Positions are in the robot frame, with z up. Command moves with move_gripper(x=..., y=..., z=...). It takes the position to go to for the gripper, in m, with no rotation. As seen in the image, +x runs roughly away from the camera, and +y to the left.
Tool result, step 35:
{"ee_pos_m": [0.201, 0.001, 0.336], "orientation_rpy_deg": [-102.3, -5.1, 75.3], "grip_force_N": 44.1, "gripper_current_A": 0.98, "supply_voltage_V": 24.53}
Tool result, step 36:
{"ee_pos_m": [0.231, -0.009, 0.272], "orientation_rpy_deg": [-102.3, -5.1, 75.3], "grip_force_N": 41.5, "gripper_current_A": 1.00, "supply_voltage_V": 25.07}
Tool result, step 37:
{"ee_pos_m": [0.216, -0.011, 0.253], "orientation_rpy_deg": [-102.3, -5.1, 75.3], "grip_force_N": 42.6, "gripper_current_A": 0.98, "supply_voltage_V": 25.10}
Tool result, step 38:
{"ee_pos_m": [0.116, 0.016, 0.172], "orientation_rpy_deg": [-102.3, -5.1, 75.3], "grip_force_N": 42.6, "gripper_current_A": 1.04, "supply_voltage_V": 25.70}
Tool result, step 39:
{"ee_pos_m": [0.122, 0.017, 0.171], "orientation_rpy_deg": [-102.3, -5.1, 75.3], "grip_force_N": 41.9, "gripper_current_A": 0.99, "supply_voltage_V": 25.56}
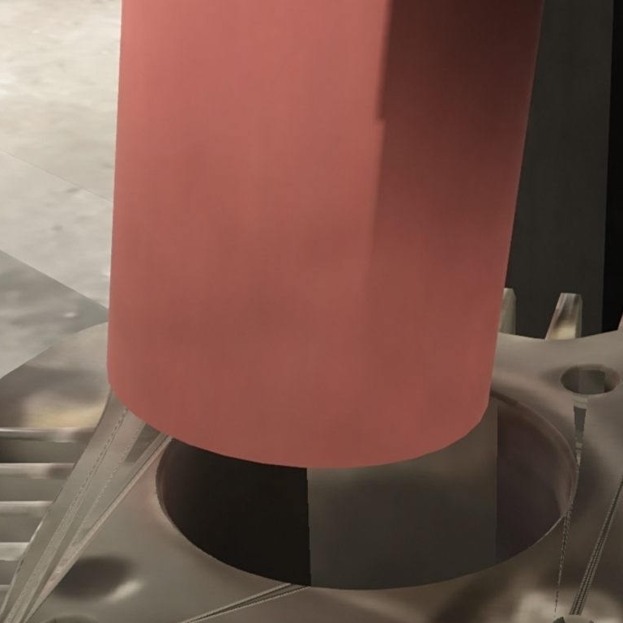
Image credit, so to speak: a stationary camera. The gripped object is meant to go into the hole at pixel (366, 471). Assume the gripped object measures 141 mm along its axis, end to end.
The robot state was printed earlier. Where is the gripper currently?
[0.122, 0.017, 0.171]

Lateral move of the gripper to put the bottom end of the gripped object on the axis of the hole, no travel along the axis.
move_gripper(x=0.108, y=0.008, z=0.171)

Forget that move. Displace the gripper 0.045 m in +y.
move_gripper(x=0.122, y=0.062, z=0.171)

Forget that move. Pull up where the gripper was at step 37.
[0.216, -0.011, 0.253]
